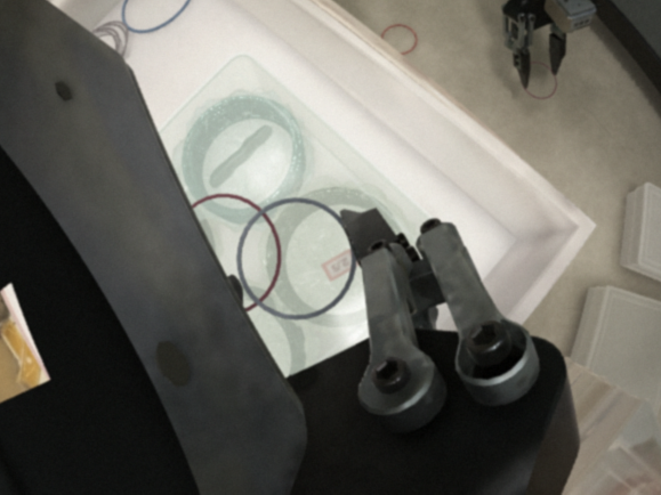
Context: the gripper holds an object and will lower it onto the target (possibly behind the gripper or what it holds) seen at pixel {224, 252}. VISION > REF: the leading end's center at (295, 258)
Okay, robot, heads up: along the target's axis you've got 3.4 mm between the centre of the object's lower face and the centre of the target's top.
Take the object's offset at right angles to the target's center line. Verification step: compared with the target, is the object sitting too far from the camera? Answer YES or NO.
NO
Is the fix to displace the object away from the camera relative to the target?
Yes
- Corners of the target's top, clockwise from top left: (240, 44), (469, 251), (224, 468), (59, 241)
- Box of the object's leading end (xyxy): [238, 198, 356, 318]
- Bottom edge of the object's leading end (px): (288, 318)
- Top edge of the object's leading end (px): (301, 198)
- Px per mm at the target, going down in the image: 2.3
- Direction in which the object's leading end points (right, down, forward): [0.19, 0.24, 0.95]
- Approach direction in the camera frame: [0.19, 0.25, 0.95]
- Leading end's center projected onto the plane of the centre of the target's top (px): (296, 258)
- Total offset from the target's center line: 33 mm
